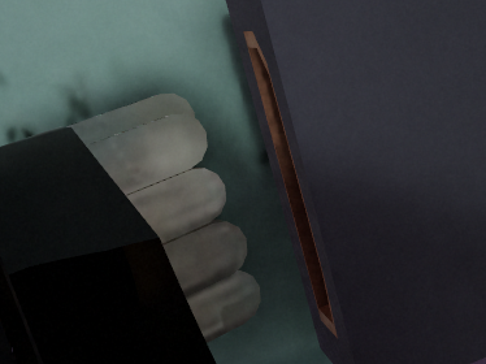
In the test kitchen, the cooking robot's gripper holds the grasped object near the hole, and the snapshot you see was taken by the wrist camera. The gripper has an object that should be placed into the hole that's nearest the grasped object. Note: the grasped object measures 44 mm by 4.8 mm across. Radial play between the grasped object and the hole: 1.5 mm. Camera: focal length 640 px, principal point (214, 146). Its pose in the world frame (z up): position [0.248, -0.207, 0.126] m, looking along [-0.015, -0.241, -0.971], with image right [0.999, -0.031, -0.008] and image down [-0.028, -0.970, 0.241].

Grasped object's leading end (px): (228, 200)
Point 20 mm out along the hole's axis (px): (175, 231)
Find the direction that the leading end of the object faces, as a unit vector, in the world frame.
[0.87, 0.22, -0.44]
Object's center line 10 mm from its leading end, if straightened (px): (176, 218)
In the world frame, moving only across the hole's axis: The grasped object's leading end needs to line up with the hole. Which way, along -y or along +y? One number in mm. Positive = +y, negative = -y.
4
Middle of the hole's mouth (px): (293, 189)
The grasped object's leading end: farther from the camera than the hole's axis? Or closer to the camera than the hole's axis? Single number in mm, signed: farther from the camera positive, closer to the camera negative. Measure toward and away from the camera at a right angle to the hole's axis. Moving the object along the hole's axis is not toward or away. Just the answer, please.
15
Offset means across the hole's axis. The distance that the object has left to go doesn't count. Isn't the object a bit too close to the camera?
No
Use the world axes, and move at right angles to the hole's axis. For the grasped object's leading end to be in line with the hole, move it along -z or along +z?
+z
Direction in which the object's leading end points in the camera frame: [0.87, -0.34, 0.36]
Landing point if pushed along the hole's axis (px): (268, 186)
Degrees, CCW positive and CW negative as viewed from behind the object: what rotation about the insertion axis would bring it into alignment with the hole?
-7°
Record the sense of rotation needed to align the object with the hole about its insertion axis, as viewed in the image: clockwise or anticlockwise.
clockwise
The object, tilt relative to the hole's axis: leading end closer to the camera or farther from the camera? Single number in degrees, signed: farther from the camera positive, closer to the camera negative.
11
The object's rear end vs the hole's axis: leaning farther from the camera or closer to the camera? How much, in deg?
Closer, 11 deg
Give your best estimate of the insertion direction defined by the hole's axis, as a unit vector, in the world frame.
[0.94, 0.24, -0.24]
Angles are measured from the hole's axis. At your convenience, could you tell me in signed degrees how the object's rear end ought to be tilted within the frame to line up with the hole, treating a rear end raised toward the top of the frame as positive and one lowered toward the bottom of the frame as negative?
+4°
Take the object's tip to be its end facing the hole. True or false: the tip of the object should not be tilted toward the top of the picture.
True
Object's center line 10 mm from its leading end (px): (179, 221)
